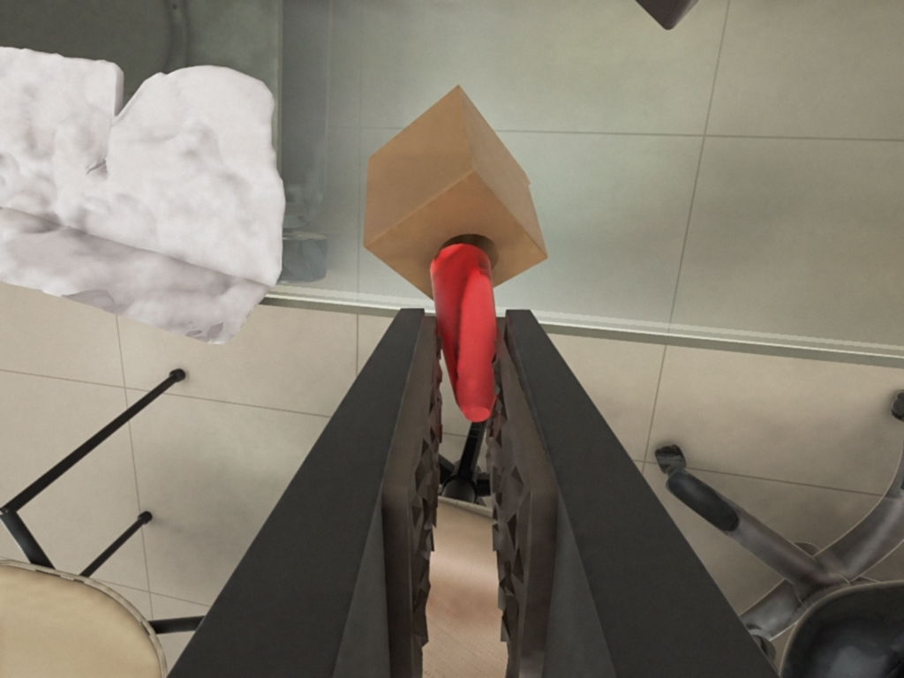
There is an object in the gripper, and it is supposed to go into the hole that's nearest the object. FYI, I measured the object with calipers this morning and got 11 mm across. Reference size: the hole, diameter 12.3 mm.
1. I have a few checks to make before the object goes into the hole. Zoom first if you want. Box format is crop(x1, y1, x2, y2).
crop(260, 100, 660, 500)
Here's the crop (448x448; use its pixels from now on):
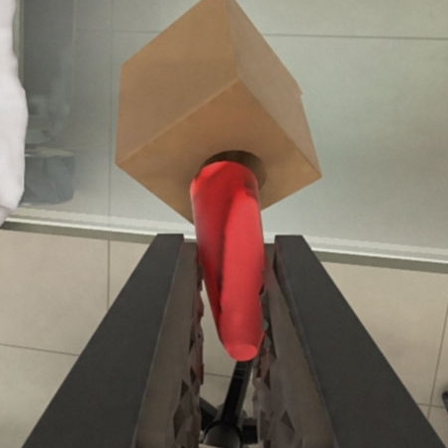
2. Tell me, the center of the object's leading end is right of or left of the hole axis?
left
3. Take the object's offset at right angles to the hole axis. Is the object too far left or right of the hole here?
left
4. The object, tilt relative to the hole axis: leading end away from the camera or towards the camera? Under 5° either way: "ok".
away
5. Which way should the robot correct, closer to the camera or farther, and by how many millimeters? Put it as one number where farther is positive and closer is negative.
+3 mm
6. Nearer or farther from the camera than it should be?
nearer
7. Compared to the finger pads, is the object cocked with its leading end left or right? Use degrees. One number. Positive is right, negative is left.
-4.5
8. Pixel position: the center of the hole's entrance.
(232, 177)
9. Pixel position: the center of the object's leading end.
(224, 189)
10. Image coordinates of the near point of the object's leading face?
(220, 161)
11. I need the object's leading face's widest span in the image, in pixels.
68 px
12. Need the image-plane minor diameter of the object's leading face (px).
54 px
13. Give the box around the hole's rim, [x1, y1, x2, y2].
[196, 149, 267, 202]
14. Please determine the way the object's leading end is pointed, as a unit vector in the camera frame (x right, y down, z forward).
[-0.06, -0.72, 0.70]
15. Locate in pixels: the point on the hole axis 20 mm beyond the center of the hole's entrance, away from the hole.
(243, 269)
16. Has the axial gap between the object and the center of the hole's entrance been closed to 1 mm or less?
no
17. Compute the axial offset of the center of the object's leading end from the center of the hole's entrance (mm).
6 mm
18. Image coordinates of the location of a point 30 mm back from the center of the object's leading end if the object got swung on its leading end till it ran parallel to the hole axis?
(242, 354)
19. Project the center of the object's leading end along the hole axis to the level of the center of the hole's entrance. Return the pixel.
(221, 165)
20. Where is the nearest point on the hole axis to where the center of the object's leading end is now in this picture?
(235, 201)
